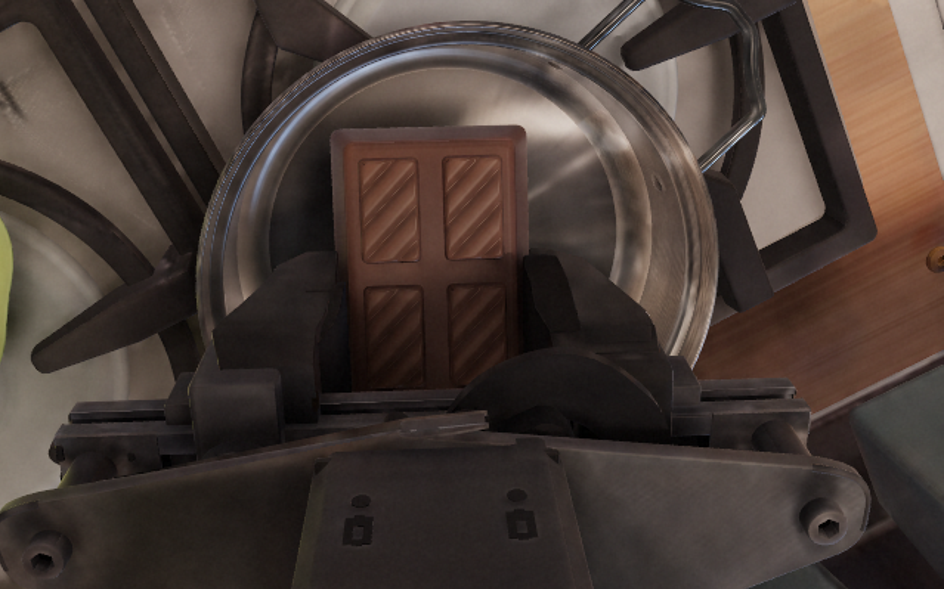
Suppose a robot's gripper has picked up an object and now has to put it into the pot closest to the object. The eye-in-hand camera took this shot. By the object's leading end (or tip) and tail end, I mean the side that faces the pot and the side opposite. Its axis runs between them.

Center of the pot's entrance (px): (466, 291)
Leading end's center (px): (434, 324)
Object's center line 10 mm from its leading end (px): (435, 333)
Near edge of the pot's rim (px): (381, 41)
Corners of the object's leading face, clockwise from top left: (330, 129), (525, 124), (534, 509), (347, 516)
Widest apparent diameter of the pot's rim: 515 px
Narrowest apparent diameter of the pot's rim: 479 px
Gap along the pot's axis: 13.1 mm
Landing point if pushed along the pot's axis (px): (427, 299)
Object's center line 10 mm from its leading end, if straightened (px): (441, 346)

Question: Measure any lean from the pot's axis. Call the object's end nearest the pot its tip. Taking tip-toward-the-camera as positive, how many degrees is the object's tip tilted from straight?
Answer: -14 degrees

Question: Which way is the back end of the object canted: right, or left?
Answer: It's canted left.

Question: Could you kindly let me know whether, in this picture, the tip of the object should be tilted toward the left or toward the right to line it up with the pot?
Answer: The tip should be tilted toward the left.
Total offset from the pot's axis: 7.5 mm
